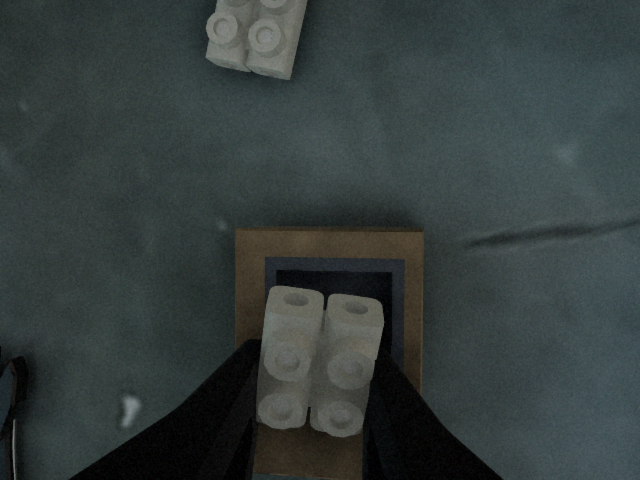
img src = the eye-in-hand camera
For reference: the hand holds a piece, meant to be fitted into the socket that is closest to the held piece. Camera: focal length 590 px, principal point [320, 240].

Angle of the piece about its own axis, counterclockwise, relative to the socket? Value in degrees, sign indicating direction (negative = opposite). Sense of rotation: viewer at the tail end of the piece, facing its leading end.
-10

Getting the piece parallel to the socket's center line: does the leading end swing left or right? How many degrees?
Right, 7°

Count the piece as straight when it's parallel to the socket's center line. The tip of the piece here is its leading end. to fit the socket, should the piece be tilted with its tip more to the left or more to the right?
right

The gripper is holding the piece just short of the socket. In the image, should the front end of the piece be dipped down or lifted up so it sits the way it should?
down

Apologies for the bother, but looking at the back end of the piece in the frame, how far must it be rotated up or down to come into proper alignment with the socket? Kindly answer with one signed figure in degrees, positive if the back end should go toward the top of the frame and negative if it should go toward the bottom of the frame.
+20°

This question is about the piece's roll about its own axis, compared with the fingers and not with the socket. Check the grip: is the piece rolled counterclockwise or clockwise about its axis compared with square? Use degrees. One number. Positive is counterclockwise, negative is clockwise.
-5

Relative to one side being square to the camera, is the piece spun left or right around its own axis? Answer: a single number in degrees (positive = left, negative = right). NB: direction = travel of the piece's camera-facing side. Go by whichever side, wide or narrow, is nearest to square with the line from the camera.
-5
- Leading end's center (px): [317, 344]
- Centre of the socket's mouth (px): [332, 335]
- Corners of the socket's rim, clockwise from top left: [276, 269], [392, 272], [390, 403], [276, 396]
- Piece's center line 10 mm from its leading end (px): [315, 375]
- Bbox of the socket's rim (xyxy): [276, 269, 392, 403]
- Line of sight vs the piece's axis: 33°
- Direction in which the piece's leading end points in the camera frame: [0.03, -0.39, 0.92]

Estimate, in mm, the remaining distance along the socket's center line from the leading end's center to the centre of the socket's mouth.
Can't tell exactly from nearly end-on: probably 0 to 12 mm. A side view would help.
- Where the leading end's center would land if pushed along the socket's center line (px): [325, 335]
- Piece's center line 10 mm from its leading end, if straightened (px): [307, 357]
